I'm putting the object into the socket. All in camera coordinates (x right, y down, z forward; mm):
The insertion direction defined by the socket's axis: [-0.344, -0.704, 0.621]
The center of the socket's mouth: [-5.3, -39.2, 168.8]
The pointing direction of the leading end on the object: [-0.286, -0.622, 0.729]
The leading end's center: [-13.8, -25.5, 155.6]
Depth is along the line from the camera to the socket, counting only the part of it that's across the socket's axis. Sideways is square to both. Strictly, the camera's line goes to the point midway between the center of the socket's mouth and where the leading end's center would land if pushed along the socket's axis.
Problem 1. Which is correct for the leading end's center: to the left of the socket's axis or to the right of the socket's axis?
left
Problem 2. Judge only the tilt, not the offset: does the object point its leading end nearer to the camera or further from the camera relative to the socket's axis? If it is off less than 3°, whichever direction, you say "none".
further
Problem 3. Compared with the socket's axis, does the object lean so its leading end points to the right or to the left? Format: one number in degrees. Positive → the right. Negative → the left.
0
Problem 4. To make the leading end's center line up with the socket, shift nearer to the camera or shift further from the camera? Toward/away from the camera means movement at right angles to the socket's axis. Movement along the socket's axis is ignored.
further
